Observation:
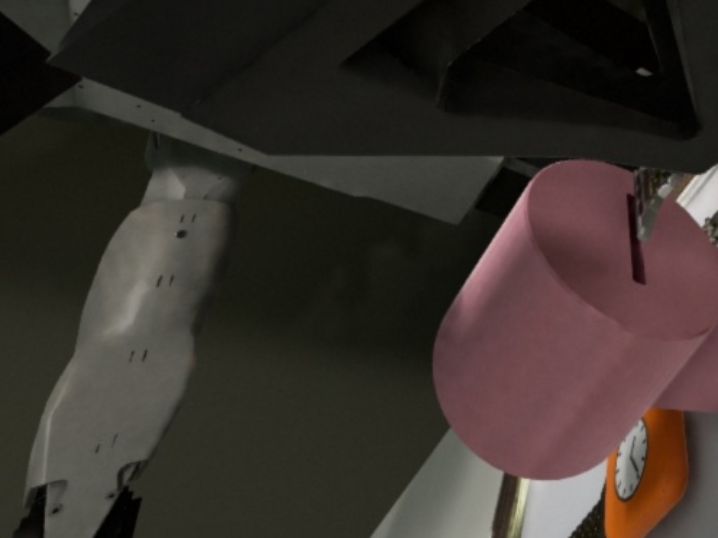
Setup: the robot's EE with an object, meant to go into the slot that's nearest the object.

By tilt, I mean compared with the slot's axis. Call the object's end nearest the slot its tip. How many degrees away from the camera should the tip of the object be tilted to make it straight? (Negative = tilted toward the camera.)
7°

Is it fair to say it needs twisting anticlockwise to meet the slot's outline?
Yes

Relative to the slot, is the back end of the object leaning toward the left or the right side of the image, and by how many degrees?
Toward the right side, 5 degrees

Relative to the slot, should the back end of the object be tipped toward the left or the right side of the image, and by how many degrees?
Toward the left side, 5 degrees

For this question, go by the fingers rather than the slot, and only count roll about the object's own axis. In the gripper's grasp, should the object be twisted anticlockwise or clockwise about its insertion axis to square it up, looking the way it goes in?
Anticlockwise

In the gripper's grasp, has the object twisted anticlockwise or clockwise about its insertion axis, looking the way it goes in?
Clockwise

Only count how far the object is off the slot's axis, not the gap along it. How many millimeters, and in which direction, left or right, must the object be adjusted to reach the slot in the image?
4 mm, right

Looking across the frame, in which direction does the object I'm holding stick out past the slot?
To the left.
